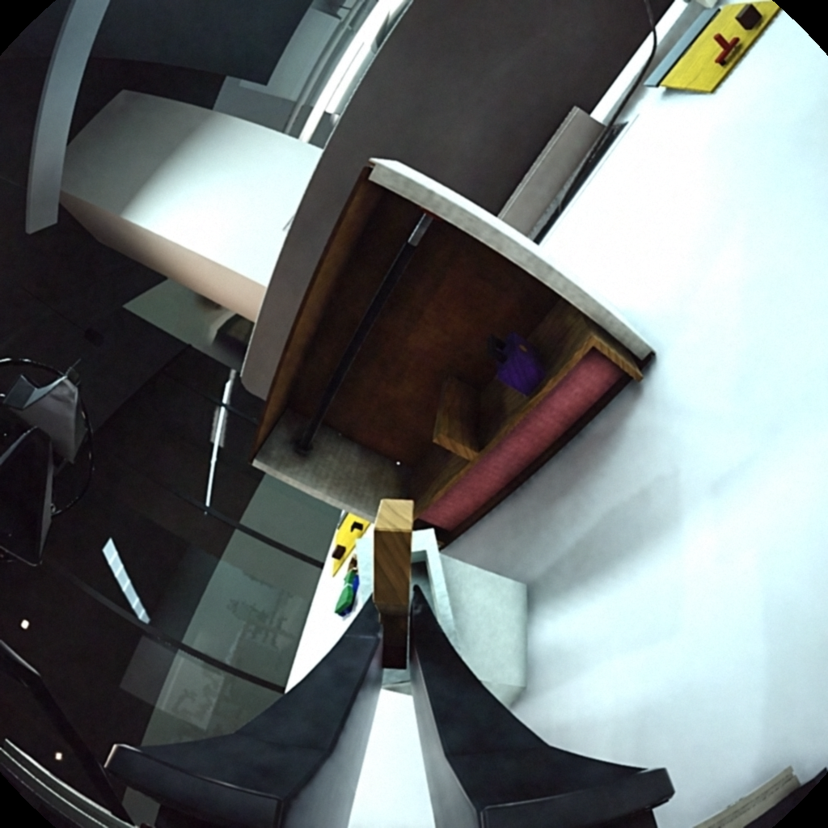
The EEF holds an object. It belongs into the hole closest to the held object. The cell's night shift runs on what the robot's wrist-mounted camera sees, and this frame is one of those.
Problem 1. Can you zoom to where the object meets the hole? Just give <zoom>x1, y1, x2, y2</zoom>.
<zoom>220, 410, 540, 730</zoom>
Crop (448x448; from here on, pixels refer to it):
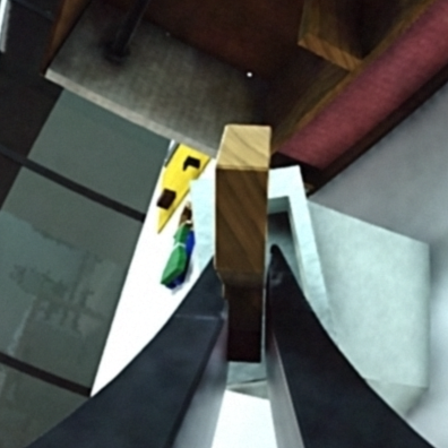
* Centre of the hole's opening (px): (279, 251)
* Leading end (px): (250, 258)
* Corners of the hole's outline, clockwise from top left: (250, 200), (289, 195), (311, 305), (268, 312)
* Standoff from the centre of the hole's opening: 13.8 mm
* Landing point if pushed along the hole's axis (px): (252, 272)

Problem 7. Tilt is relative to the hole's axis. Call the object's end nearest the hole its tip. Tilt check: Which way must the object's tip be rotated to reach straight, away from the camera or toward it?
The tip must be rotated 5.0° toward the camera.

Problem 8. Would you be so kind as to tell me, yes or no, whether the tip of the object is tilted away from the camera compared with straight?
Yes

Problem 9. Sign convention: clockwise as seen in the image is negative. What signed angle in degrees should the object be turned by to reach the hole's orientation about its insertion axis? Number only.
11.6

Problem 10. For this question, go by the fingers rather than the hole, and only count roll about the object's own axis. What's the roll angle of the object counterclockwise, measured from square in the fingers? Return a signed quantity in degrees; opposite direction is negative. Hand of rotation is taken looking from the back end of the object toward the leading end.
-1.4

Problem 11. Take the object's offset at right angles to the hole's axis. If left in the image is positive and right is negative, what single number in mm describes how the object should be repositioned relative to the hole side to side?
-7.2 mm

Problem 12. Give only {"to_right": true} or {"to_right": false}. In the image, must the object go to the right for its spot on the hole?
{"to_right": true}

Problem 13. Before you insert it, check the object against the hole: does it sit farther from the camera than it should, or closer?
Closer

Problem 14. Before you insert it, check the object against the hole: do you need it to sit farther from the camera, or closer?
Farther
